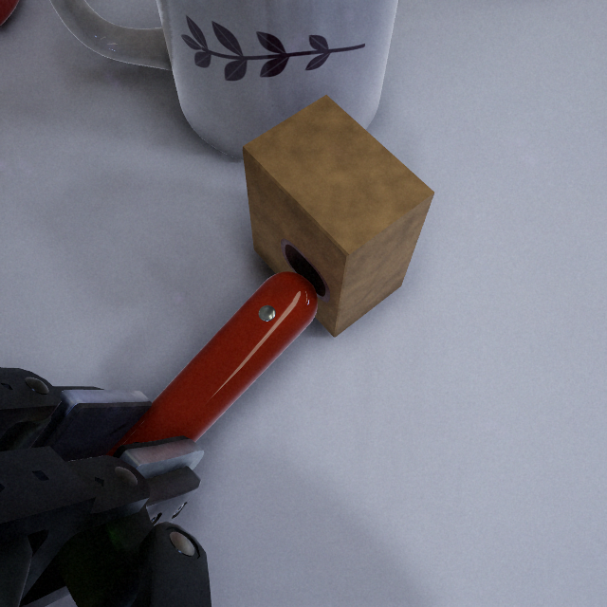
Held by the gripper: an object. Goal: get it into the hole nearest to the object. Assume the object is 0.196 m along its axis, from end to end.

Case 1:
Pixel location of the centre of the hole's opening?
(304, 270)
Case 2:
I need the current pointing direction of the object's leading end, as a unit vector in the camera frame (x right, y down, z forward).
[0.66, -0.71, 0.26]
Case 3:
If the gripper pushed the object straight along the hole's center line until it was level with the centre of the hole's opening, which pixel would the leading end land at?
(311, 278)
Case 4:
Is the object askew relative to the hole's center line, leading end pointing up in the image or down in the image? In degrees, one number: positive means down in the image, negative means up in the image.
-10
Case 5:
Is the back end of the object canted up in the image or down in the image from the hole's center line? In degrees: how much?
10° down
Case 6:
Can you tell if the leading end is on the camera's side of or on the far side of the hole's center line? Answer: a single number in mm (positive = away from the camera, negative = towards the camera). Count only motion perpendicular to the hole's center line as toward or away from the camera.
-1
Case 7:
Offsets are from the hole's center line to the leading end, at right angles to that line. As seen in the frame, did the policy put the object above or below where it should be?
Below
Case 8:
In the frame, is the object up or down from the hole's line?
It's down from the line in the frame.
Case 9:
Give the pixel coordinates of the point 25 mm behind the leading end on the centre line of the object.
(249, 342)
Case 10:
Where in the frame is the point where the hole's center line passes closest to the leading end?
(300, 273)
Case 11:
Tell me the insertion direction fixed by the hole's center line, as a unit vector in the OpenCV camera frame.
[0.77, -0.57, 0.29]
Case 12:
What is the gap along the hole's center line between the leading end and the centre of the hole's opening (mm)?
2
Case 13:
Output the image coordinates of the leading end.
(307, 281)
